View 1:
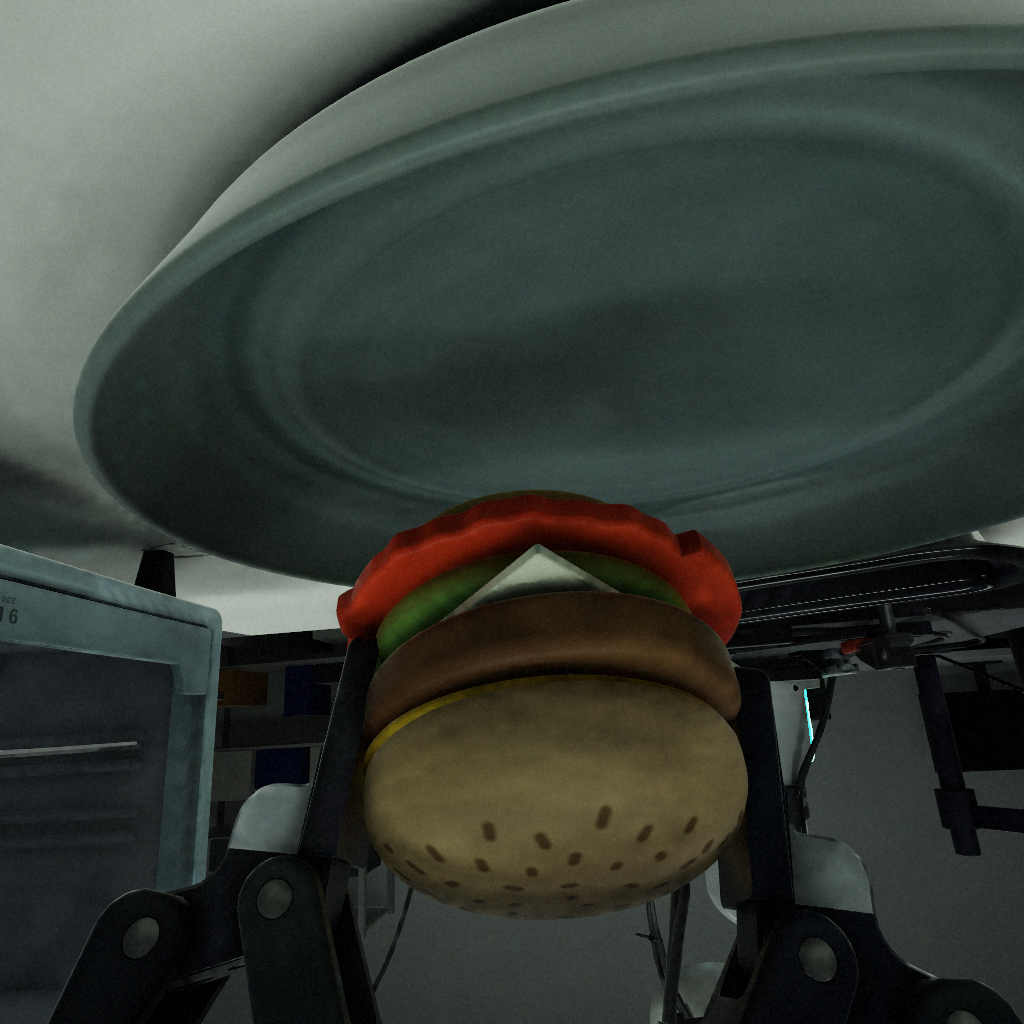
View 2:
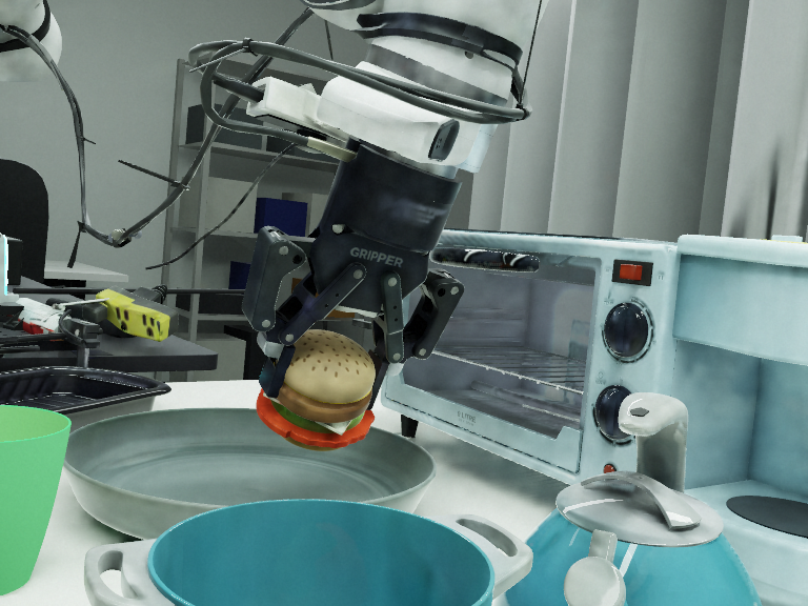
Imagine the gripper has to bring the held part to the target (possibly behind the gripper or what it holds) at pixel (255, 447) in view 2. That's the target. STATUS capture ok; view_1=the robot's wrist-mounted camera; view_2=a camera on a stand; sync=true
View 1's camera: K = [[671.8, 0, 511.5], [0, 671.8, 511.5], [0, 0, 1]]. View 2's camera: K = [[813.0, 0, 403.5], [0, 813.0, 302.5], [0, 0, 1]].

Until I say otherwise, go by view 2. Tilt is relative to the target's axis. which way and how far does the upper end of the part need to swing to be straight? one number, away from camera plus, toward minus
+24°

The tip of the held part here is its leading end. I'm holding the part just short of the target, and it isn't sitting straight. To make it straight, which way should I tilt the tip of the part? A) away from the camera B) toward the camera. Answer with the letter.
B

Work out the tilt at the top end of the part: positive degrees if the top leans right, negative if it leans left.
+8°

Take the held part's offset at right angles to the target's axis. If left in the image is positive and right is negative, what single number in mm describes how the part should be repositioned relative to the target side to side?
+37 mm

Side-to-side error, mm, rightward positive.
37 mm

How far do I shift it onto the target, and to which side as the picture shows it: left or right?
37 mm to the left
